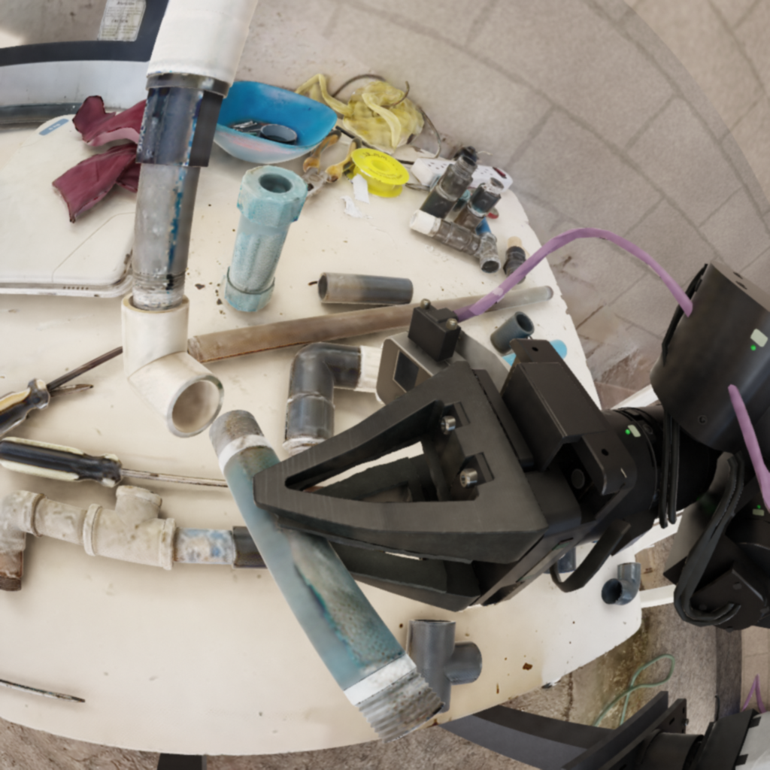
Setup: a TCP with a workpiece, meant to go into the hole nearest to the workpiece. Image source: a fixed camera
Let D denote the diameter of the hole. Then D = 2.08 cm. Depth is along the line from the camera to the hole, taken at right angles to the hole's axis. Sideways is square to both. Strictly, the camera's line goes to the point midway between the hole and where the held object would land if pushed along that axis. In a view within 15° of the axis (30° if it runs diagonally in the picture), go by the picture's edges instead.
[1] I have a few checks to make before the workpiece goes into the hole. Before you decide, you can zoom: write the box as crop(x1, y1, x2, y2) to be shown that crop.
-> crop(150, 290, 430, 570)
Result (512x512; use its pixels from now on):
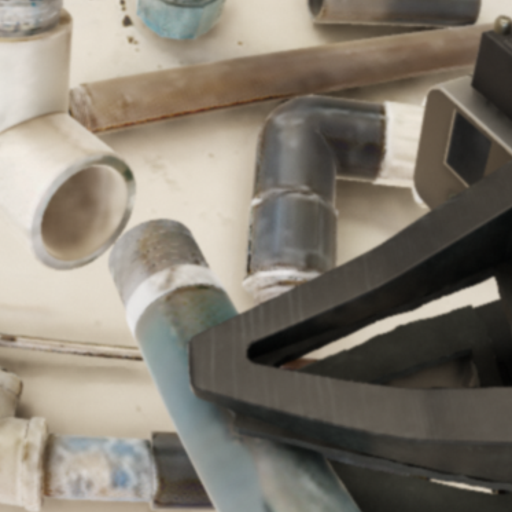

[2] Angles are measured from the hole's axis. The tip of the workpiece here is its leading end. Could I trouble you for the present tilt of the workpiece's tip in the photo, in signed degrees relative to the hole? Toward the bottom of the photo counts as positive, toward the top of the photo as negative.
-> -19°

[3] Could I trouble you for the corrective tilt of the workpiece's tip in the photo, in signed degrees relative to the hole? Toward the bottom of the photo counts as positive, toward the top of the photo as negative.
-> +19°

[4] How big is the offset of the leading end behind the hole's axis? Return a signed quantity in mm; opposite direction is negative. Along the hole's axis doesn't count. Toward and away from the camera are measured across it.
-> 17

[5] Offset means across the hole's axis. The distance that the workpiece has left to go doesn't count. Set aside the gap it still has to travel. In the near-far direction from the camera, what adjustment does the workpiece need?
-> Move it nearer the camera.

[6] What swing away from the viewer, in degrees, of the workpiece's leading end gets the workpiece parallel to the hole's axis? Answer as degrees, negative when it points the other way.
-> -9

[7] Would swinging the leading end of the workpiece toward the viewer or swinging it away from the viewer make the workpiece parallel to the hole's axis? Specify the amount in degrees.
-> toward, 9 deg
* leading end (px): [151, 253]
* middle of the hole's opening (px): [85, 214]
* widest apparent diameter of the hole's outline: 104 px
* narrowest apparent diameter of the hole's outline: 69 px
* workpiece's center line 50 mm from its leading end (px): [248, 444]
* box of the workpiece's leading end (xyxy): [107, 217, 193, 286]
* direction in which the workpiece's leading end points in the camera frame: [-0.56, -0.61, 0.56]
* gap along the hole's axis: 6 mm
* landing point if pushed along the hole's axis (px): [133, 238]
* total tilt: 21 deg
